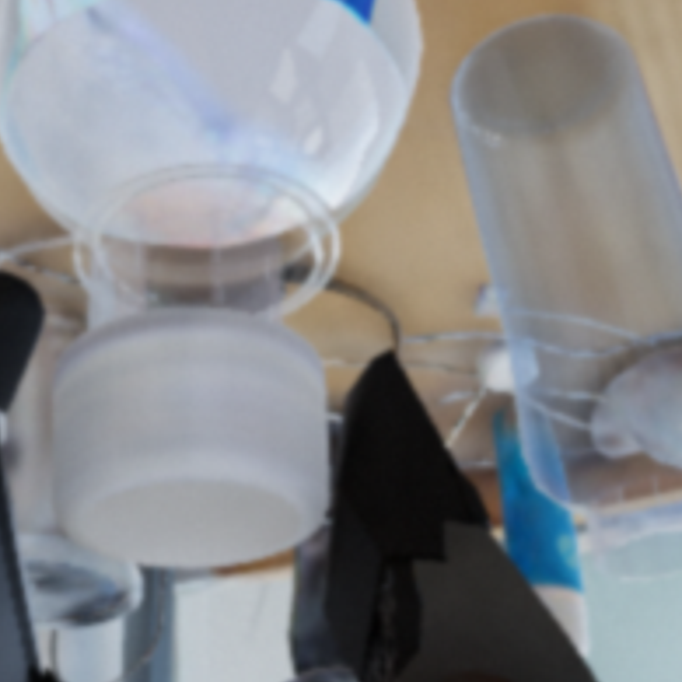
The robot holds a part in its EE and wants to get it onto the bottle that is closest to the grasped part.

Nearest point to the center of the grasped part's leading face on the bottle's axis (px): [189, 410]
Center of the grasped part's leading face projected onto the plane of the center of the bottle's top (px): [188, 323]

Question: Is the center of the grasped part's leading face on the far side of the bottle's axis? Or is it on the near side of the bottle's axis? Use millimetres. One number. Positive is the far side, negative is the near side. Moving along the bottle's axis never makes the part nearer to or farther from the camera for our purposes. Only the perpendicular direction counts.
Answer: -7
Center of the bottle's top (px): [188, 356]

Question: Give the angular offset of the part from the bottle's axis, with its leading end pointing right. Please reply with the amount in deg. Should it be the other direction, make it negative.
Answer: -0.2
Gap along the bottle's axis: 7 mm
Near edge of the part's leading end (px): [188, 304]
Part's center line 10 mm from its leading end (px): [190, 460]
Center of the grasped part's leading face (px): [189, 378]
